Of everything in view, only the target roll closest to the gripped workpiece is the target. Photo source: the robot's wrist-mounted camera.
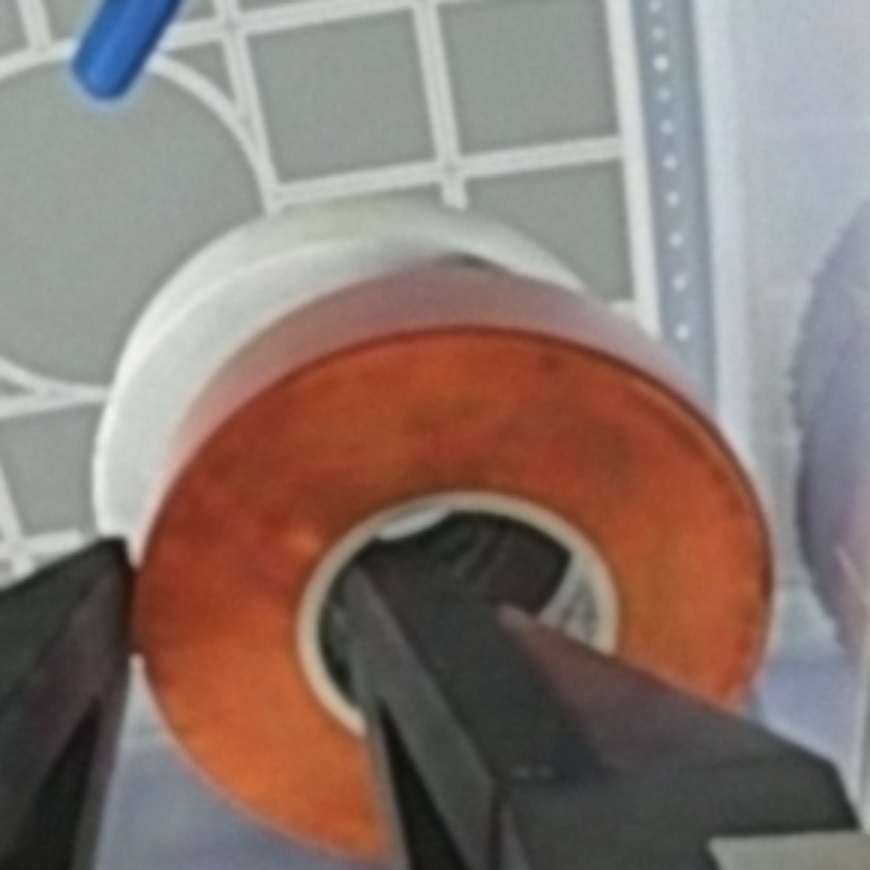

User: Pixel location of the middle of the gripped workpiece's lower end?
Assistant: [447, 546]

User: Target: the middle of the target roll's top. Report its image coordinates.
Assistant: [375, 505]

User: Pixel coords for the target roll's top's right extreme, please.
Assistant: [657, 483]

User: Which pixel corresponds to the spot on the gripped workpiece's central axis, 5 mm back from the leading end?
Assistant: [450, 568]

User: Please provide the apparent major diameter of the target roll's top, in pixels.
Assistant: 564 px

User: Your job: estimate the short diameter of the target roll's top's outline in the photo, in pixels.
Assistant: 477 px

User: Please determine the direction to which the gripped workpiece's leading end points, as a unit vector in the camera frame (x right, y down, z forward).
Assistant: [0.04, -0.56, 0.83]

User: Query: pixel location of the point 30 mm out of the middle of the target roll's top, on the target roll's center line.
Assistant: [381, 642]

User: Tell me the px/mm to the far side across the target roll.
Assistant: 6.6

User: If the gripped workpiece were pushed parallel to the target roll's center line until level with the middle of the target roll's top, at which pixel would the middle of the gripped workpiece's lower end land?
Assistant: [441, 500]

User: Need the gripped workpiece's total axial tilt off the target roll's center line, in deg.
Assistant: 1.3°
